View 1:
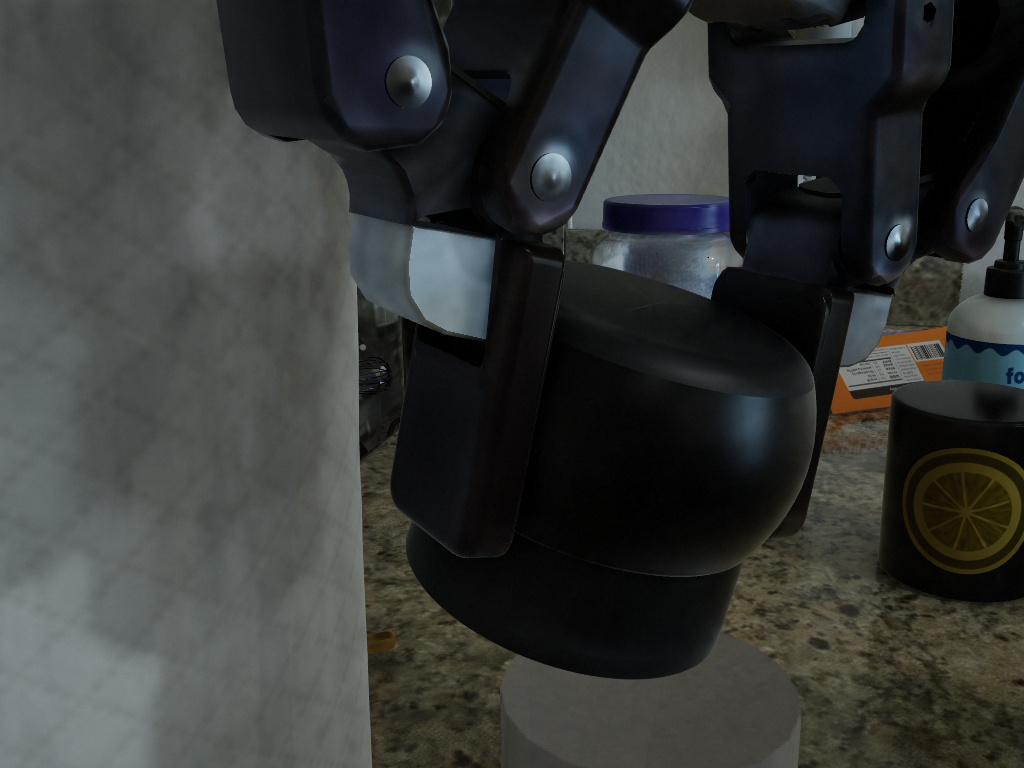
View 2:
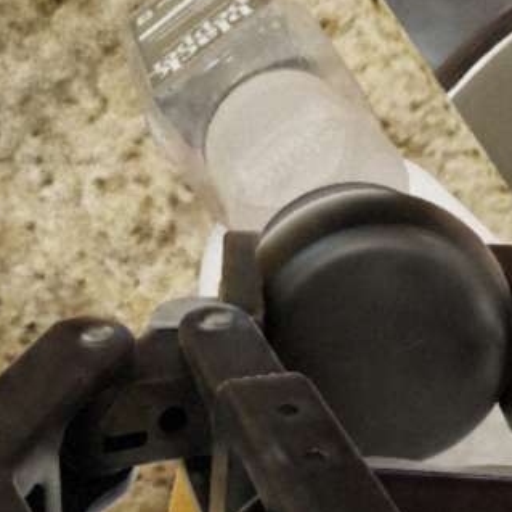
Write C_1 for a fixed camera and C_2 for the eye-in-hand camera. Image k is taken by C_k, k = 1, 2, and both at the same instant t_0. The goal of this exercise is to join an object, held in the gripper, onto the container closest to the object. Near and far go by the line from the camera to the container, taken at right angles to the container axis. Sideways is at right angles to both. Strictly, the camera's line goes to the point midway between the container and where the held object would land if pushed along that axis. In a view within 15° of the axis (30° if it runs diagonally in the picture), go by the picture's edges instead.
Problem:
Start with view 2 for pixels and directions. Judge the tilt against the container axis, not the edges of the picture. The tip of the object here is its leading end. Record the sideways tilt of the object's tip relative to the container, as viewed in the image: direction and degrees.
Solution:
Right, 2°

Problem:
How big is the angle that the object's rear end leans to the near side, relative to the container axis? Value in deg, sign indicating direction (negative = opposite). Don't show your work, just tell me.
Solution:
16

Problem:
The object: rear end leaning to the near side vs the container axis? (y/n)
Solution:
Yes

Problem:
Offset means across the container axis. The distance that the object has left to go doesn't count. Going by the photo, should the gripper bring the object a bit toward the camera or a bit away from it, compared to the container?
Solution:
A bit toward the camera, 14.5 mm.

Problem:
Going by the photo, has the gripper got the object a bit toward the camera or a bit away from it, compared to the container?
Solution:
A bit away from the camera, 14.5 mm.
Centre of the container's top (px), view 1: (648, 687)
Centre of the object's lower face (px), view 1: (562, 578)
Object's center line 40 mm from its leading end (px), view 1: (645, 327)
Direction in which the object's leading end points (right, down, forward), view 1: [-0.27, 0.91, 0.31]
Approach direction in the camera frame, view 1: [0.01, 0.97, 0.26]
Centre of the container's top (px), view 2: (322, 205)
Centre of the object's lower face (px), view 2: (350, 286)
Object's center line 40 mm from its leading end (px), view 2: (379, 351)
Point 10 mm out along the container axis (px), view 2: (335, 223)
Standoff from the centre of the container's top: 12.3 mm
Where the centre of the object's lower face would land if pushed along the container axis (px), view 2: (334, 261)
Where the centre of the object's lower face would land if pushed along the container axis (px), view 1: (562, 653)

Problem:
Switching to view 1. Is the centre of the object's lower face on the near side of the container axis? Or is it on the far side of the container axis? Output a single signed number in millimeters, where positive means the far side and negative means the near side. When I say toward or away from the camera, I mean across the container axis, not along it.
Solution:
8.7

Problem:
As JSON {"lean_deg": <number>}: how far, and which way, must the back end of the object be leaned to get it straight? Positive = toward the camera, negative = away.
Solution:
{"lean_deg": -2}

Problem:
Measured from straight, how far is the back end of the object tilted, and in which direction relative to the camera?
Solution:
2°, toward the camera
